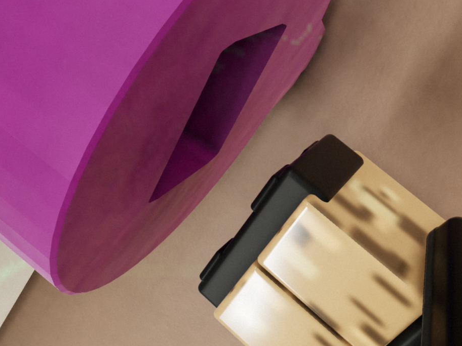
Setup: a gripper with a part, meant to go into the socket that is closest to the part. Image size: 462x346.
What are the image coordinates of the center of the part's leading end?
[257, 207]
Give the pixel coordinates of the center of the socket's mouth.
[219, 112]
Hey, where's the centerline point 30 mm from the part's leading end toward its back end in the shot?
[376, 308]
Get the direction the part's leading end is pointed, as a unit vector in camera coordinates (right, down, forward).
[-0.74, -0.64, 0.20]
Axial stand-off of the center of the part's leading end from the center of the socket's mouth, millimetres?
17.0 mm
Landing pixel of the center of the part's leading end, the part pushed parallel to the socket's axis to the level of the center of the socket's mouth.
[192, 158]
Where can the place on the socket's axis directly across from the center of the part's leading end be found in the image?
[288, 161]
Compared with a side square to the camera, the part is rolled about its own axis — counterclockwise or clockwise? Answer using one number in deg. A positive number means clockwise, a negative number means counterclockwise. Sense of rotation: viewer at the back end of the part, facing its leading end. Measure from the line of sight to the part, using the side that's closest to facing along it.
-34
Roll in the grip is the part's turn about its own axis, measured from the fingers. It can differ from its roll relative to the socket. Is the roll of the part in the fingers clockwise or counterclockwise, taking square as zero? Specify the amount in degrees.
clockwise, 1°
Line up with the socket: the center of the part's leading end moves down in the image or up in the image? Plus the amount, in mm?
up, 11.0 mm
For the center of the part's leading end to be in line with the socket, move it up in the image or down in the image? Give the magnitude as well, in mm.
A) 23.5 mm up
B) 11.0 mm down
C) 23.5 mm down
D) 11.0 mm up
D
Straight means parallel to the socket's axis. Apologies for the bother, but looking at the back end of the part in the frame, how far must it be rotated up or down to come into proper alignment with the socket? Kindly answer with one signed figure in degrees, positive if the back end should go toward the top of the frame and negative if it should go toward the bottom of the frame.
+4°
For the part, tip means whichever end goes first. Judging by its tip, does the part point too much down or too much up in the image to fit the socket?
up
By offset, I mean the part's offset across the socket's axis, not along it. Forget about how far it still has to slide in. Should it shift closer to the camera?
Yes
